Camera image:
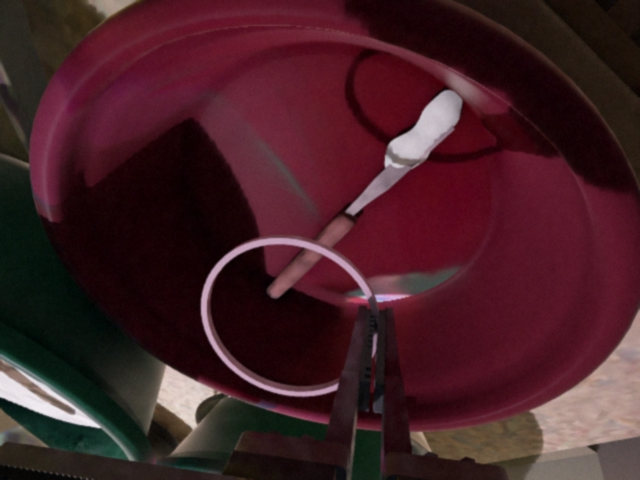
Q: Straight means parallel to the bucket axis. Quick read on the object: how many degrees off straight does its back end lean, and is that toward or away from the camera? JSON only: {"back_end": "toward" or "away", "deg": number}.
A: {"back_end": "toward", "deg": 22}
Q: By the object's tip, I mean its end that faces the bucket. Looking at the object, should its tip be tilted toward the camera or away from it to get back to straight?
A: toward
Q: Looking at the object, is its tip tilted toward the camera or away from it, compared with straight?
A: away
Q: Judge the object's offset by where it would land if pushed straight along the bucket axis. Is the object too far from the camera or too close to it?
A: Too close to the camera, by 20.9 mm.
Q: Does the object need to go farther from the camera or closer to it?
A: Farther from the camera, by 20.9 mm.
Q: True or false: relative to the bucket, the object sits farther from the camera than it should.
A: False
